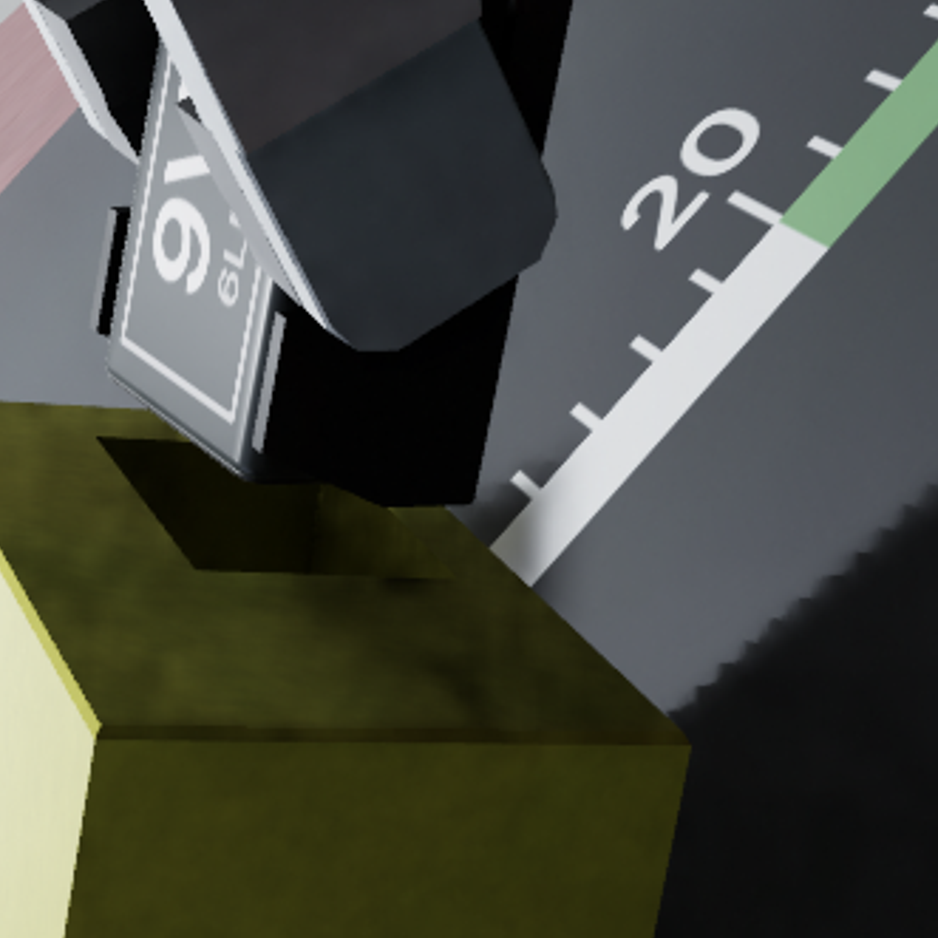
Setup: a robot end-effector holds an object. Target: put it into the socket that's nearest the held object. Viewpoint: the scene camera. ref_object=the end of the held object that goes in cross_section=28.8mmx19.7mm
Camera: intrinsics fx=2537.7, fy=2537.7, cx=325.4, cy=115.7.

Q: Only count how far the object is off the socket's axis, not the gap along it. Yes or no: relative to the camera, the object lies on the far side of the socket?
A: No
